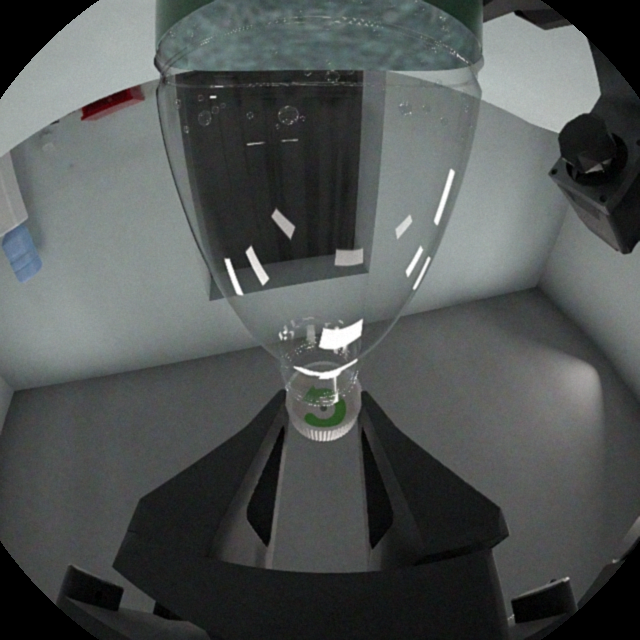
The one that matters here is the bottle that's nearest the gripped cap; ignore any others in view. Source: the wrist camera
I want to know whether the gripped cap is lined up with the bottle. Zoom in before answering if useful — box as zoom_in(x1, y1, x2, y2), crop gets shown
zoom_in(270, 300, 400, 430)
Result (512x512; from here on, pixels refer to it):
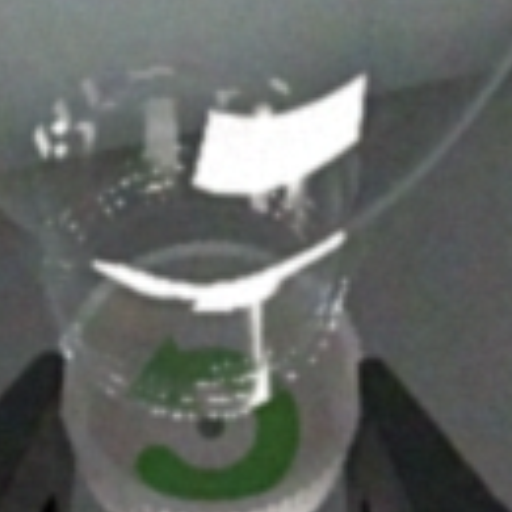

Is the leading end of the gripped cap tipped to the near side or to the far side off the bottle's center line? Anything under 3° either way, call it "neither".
near side

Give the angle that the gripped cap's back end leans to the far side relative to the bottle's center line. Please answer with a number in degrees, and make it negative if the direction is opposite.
7

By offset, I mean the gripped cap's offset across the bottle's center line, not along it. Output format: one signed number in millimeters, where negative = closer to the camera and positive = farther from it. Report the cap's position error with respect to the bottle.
-5.4

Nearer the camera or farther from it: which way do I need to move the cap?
Farther from it.
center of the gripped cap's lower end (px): (211, 371)
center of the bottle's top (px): (192, 301)
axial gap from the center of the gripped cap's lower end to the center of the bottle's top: 4.7 mm
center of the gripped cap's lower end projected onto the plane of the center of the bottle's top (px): (211, 346)
